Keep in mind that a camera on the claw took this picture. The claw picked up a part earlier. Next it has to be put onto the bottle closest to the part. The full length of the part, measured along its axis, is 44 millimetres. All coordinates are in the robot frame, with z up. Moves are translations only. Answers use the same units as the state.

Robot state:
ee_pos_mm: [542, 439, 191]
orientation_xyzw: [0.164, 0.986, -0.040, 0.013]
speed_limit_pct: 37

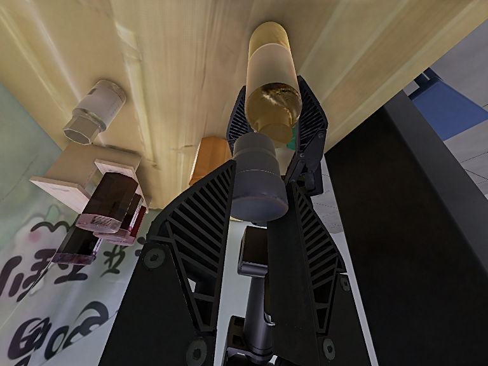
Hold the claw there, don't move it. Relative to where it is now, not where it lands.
[0, 0, 0]
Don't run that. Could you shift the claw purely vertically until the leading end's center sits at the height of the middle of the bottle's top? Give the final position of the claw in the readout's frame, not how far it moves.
[542, 439, 176]
